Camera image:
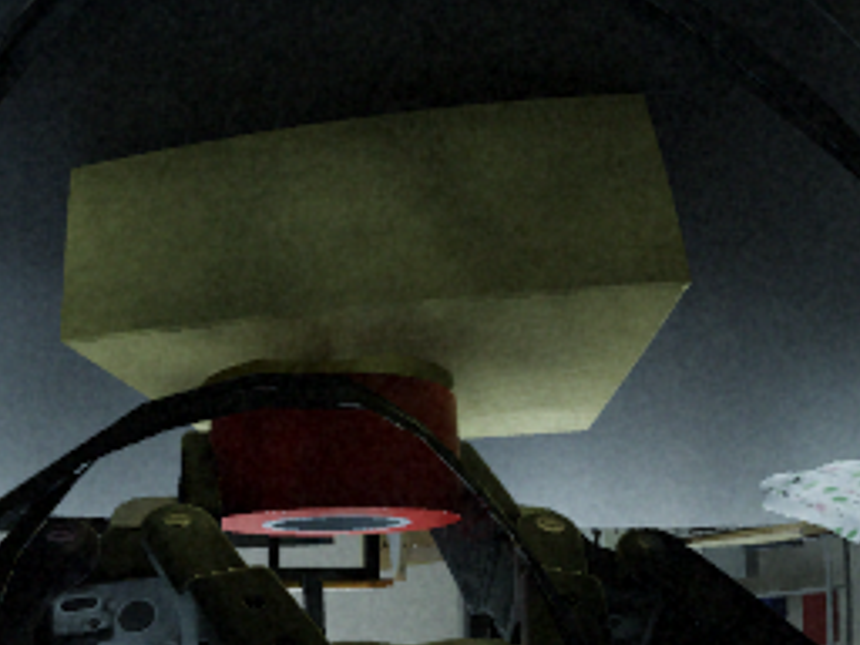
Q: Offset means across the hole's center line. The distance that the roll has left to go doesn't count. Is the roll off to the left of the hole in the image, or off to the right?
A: It's off to the right.
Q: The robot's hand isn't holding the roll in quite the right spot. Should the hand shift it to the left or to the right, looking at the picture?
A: It should shift it to the left.
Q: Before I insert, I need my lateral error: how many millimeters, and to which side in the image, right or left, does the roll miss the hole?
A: 1.2 mm, right
